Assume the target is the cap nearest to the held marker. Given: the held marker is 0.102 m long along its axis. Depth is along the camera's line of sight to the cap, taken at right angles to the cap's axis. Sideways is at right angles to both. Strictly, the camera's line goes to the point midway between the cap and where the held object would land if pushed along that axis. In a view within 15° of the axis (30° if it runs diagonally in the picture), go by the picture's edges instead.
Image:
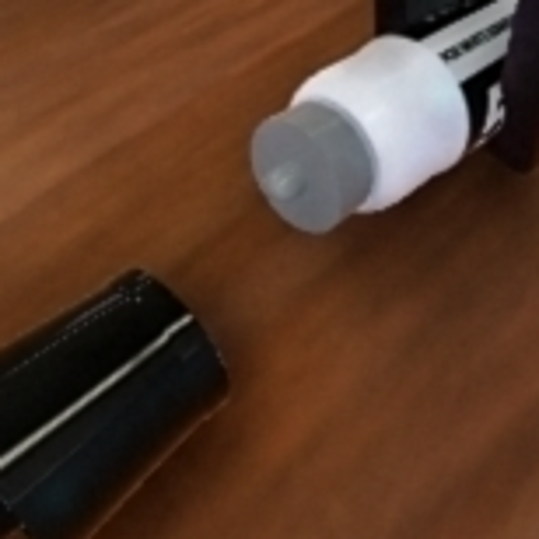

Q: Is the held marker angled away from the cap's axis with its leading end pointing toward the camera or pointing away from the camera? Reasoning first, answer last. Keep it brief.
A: Leading end at (268, 194)
30 mm back along its center line: (441, 85)
If it were straight, that would be at (446, 72)
The difference has a component of 11.4 px away from the camera
At about 5.66 px/mm, that's 11.4 / 5.66 = 2.0 mm
Its tail end leans asin(2.0 / 30) = 4° that way, so its leading end points toward the camera
Answer: Toward

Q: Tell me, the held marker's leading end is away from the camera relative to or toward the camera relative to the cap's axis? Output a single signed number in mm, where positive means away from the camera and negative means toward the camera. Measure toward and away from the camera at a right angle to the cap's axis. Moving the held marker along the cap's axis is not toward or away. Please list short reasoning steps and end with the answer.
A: Leading end at (268, 194), cap at (175, 335)
Gap along the axis ≈ 15.4 mm
Pushed straight in, it lands at (148, 278)
Its miss has a component of 12.0 px toward the camera
Scale that way ≈ 3.41 px/mm
Offset = 12.0 / 3.41 = 3.5 mm
Answer: -3.5

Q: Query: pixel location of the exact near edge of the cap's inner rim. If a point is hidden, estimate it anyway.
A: (197, 322)
